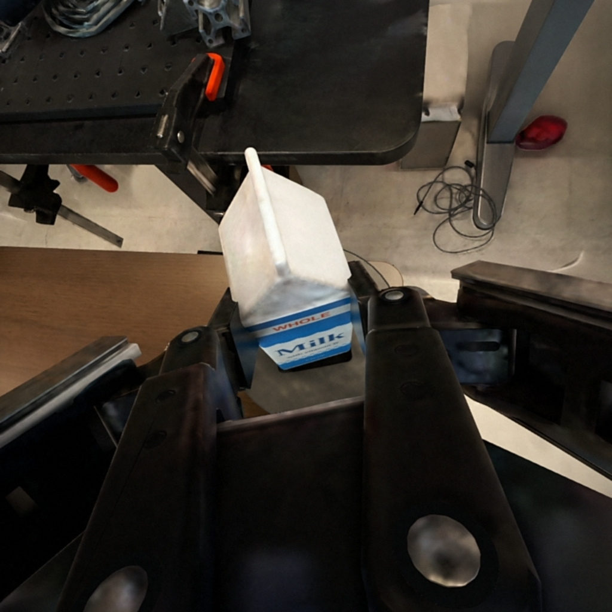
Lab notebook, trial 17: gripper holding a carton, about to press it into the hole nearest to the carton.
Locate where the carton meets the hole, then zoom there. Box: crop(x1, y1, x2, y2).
crop(110, 130, 420, 440)
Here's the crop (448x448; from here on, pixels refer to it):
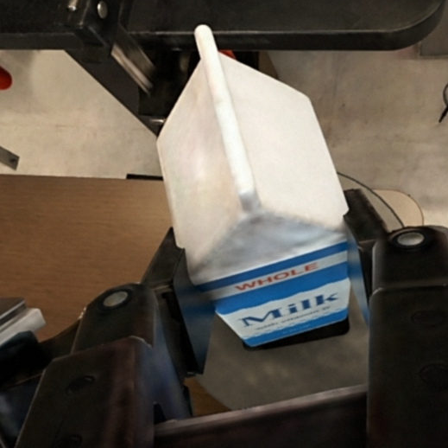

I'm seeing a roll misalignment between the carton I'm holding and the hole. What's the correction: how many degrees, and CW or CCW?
7.1° CW

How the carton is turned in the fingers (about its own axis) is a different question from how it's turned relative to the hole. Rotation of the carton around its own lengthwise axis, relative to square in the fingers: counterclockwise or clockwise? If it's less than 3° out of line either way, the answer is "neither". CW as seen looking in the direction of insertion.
Counterclockwise

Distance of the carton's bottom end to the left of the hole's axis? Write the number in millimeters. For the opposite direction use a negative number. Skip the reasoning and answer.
0

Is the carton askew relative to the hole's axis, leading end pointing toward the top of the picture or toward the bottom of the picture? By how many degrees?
9.7° down

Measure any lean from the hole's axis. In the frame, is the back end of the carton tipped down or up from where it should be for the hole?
up

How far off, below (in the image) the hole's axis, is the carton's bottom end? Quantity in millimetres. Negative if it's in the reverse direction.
-1

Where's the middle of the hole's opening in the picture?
[287, 288]

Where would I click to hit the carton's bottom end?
[284, 284]

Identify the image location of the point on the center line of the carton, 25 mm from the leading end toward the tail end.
[276, 262]

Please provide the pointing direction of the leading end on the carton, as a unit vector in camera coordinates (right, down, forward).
[0.11, 0.36, 0.93]

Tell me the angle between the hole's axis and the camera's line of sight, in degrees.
13.7

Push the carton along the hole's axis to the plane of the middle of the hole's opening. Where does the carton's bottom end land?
[287, 287]

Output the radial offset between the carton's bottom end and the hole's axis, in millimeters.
1
